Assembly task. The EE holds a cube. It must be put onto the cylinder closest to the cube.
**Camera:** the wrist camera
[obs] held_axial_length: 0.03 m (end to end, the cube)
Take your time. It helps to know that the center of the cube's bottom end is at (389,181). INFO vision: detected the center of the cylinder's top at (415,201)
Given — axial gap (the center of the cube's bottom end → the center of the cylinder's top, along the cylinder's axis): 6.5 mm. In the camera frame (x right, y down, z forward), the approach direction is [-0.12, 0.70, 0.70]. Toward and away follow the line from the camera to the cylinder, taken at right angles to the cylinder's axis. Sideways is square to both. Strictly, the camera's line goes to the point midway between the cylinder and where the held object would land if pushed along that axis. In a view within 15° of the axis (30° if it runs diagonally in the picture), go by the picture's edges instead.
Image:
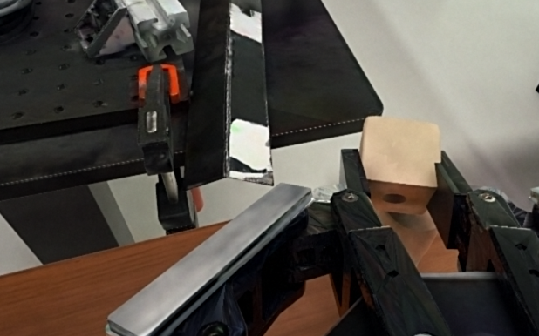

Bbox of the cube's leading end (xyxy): [352, 149, 424, 216]
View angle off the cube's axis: 25°
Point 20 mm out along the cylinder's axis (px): (427,173)
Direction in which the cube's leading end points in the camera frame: [-0.06, 0.53, 0.85]
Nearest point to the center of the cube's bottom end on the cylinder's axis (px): (419,192)
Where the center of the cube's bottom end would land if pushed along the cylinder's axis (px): (387,190)
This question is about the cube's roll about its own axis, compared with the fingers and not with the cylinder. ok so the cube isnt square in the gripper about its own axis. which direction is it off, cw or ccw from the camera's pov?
cw
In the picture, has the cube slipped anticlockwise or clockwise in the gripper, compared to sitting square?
clockwise
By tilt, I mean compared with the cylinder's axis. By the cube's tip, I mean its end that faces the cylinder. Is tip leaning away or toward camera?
away
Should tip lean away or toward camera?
toward
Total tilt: 13°
